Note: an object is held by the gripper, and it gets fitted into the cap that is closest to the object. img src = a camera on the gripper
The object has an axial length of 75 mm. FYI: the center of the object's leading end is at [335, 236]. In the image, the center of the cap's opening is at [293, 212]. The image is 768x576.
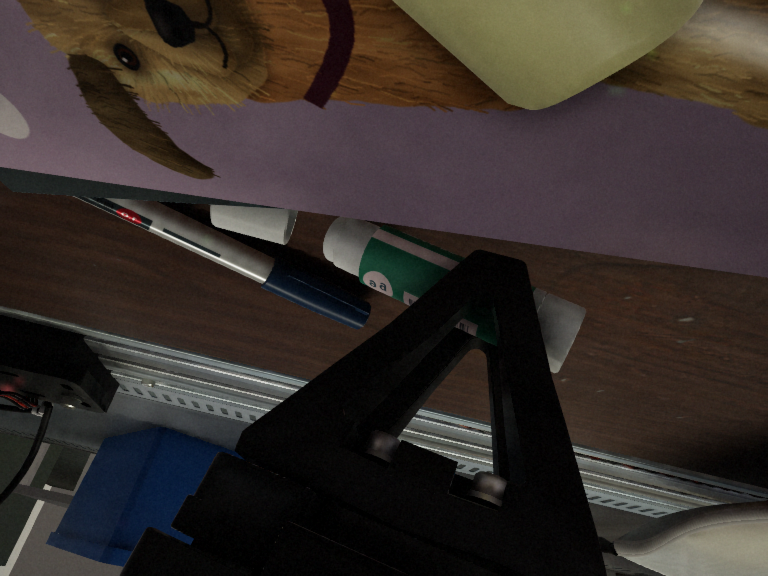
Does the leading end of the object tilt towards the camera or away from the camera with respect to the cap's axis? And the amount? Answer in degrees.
23 degrees away

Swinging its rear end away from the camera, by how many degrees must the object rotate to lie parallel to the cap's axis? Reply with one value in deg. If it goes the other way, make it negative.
23

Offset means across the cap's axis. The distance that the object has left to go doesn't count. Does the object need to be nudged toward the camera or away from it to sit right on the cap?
Toward it

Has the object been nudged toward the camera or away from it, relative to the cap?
Away from it

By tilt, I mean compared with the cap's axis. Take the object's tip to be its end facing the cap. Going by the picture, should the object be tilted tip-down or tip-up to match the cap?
tip-down

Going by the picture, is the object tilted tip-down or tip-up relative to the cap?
tip-up

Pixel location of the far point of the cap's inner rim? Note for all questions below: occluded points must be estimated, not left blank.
[296, 214]

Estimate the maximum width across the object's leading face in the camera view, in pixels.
48

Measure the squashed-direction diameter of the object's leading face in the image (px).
21

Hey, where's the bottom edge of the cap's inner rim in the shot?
[286, 240]

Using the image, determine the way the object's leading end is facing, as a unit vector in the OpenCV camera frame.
[-0.86, -0.40, 0.31]

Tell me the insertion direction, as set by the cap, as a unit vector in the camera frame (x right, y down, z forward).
[-0.97, -0.25, -0.07]

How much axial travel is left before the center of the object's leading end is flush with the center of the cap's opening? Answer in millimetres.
13.1 mm

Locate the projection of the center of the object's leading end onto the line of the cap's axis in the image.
[337, 224]

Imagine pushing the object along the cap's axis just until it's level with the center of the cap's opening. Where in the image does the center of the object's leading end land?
[294, 225]
